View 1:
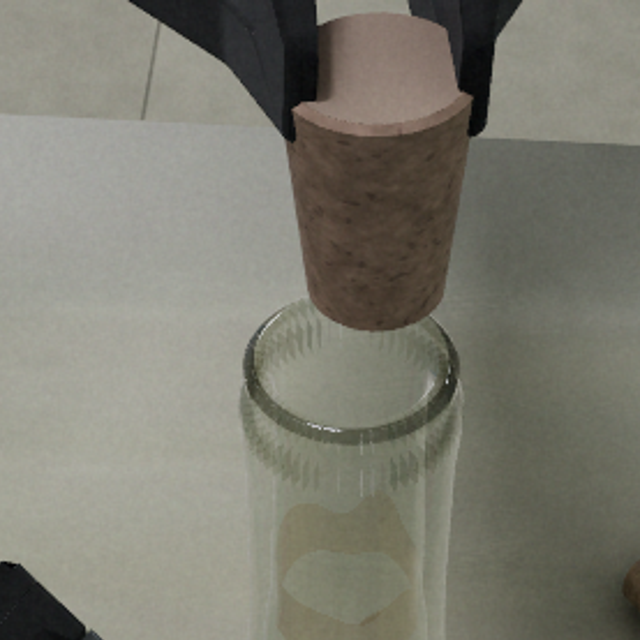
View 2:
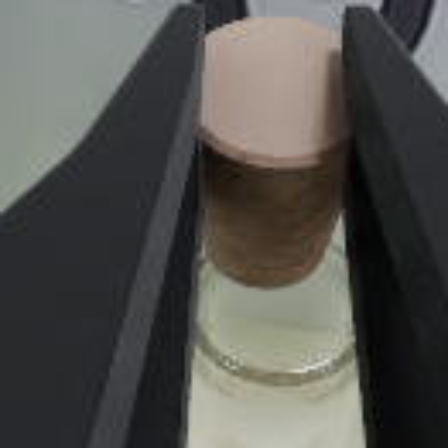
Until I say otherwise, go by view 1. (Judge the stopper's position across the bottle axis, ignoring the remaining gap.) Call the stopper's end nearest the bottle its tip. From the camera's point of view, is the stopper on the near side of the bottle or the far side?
The near side.

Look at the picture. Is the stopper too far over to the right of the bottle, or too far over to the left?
right

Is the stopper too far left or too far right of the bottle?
right

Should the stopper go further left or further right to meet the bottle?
left
